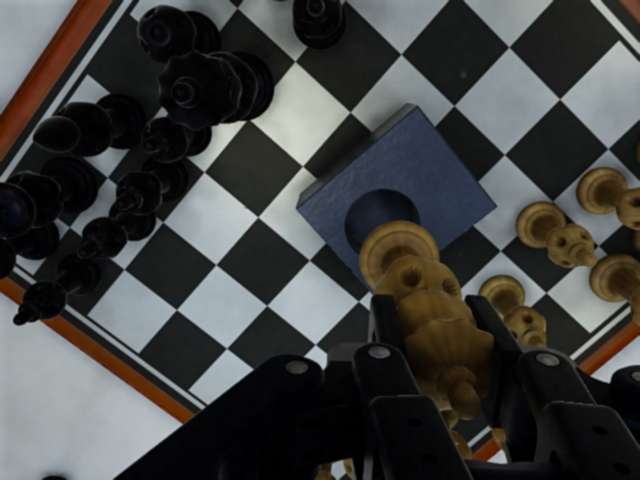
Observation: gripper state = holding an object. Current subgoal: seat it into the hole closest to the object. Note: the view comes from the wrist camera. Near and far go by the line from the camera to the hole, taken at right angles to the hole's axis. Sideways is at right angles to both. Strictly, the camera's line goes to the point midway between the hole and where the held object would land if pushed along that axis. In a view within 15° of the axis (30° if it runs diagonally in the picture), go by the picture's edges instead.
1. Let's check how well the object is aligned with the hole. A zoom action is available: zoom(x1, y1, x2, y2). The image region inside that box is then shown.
zoom(250, 90, 560, 400)
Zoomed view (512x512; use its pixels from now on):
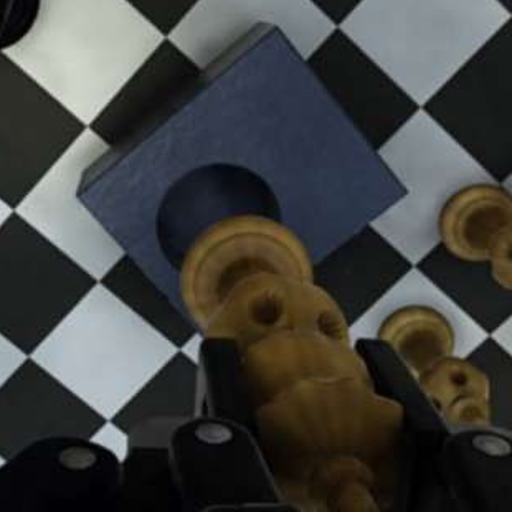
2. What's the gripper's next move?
Move the object 2 mm to the left and 7 mm nearer to the camera. Then slide it straight in.
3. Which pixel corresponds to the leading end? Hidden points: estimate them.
(244, 277)
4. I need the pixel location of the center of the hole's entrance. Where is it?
(218, 225)
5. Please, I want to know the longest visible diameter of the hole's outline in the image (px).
127 px
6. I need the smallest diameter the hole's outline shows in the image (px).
120 px
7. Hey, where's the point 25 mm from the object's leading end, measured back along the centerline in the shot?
(256, 307)
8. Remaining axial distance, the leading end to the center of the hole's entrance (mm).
33 mm
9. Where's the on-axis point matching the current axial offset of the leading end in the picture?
(230, 257)
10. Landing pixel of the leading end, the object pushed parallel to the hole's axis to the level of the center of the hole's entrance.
(231, 242)
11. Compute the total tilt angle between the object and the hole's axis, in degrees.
1°
